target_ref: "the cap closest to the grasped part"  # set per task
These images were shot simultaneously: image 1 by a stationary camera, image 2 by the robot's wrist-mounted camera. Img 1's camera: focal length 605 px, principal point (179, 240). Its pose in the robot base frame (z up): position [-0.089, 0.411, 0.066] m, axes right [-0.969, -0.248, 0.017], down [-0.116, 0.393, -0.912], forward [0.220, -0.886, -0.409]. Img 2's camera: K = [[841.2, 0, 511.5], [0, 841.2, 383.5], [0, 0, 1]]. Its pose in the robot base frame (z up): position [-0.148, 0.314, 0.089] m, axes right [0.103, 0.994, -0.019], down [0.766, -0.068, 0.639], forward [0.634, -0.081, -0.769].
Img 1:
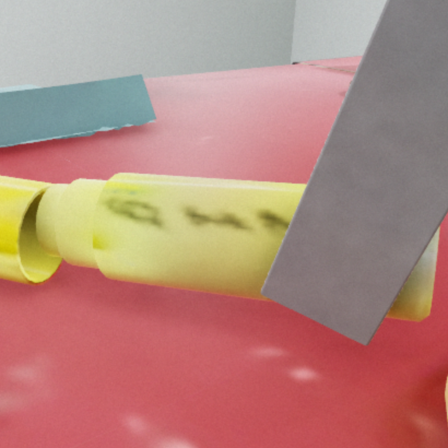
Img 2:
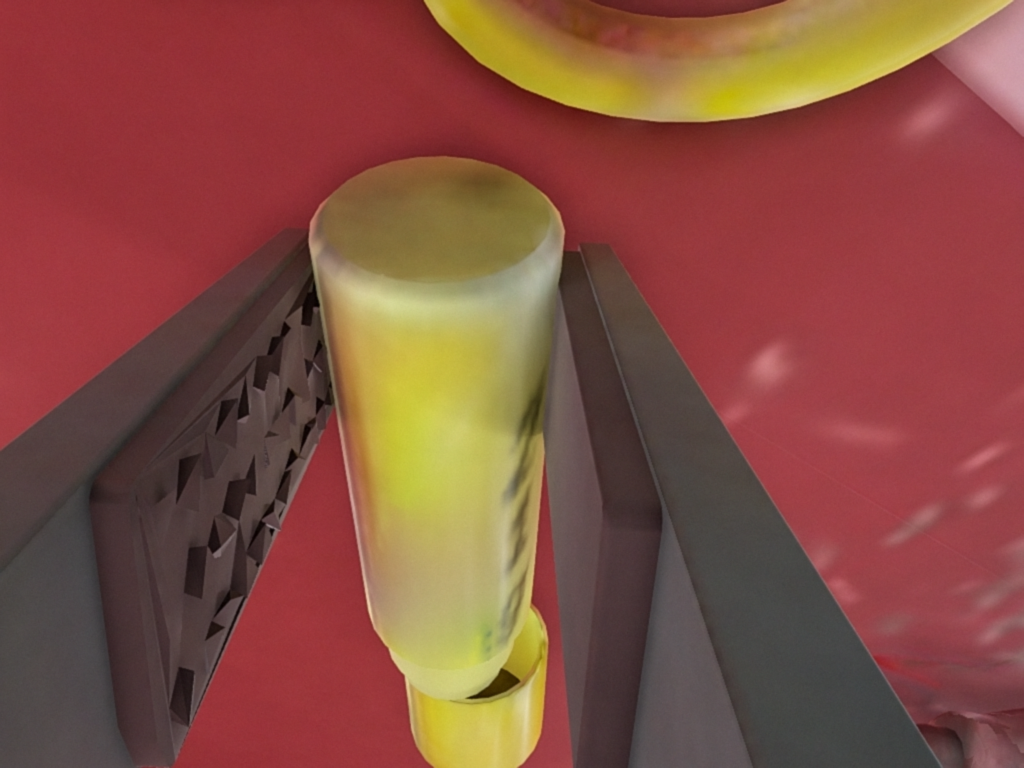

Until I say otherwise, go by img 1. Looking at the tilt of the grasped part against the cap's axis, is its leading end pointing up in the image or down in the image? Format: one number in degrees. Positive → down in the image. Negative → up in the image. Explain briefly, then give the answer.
Leading end at (57, 220)
50 mm back along its center line: (264, 241)
If it were straight, that would be at (265, 256)
The difference has a component of 14.4 px up in the image
At about 4.83 px/mm, that's 14.4 / 4.83 = 3.0 mm
Its back end leans asin(3.0 / 50) = 3° that way, so its leading end points down in the image
So: 3

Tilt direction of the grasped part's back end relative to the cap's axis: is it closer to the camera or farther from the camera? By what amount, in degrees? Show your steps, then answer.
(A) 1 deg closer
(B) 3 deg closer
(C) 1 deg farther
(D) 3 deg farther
If it were straight, the grasped part would be seen about 60° from end-on
It's seen about 57° from end-on
Its back end leans 60 - 57 = 3° closer to the camera, so its leading end points farther from the camera
So: B

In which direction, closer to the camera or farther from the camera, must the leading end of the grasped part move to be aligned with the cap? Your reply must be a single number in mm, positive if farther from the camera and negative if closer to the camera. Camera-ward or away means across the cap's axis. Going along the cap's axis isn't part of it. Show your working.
Img 1: leading end at (57, 220), cap at (45, 234)
Img 2: leading end at (451, 649), cap at (475, 640)
Let g be the gap along the axis, d the offset away from img 1's camera, and s the offset downward in img 1
s ≈ -3.9 mm
In img 1 it looks 2.1 mm out along the axis: 0.86 g + 0.52 d + 0.01 s = 2.1
In img 2 it looks -3.8 mm across the axis (right is positive): -0.86 d + 0.51 s = -3.8
Solving: g = 1.2 mm, d = 2.1 mm
So: -2.1

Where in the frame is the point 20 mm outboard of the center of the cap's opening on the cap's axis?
(123, 249)

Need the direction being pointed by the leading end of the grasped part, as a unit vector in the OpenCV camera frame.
[-0.92, -0.10, 0.37]

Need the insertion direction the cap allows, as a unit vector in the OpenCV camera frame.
[-0.93, -0.16, 0.32]

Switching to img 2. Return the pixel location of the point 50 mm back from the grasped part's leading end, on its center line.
(445, 443)

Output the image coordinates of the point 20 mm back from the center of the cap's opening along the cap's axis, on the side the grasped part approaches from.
(473, 563)

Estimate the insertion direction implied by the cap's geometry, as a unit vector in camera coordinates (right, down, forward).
[-0.01, 0.77, 0.64]

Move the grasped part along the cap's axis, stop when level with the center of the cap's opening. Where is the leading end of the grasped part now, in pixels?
(452, 653)

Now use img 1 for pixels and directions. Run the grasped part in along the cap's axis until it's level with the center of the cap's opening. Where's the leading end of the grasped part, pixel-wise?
(53, 219)

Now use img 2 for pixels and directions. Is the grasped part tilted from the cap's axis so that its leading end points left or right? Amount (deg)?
left, 1 deg
